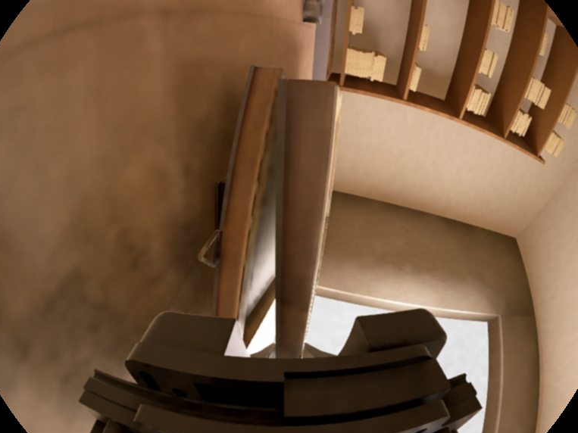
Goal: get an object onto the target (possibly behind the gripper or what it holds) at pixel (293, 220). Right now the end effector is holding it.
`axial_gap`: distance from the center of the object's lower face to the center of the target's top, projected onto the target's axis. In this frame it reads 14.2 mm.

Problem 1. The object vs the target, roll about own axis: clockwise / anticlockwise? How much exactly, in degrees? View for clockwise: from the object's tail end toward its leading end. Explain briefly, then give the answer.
Across its leading end, its midline runs from x=304, y=282 to x=321, y=92
Matched to the target, that would run from x=298, y=302 to x=324, y=100
So it's rolled about 21° anticlockwise
So: 21° anticlockwise

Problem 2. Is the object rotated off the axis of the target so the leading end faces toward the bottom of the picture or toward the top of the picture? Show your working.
Leading end at x=312, y=206
10 mm back along its center line: x=324, y=207
If it were straight, that would be at x=324, y=208
The difference has a component of 0.9 px toward the top of the picture
At about 1.26 px/mm, that's 0.9 / 1.26 = 0.7 mm
Its tail end leans asin(0.7 / 10) = 4° that way, so its leading end points toward the bottom of the picture
So: down

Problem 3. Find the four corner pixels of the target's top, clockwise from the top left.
x=281, y=64, x=319, y=147, x=296, y=264, x=231, y=385

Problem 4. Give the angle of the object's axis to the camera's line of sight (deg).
85

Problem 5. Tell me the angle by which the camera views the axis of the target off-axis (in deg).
82

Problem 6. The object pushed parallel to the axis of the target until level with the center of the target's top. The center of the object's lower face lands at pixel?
x=295, y=202
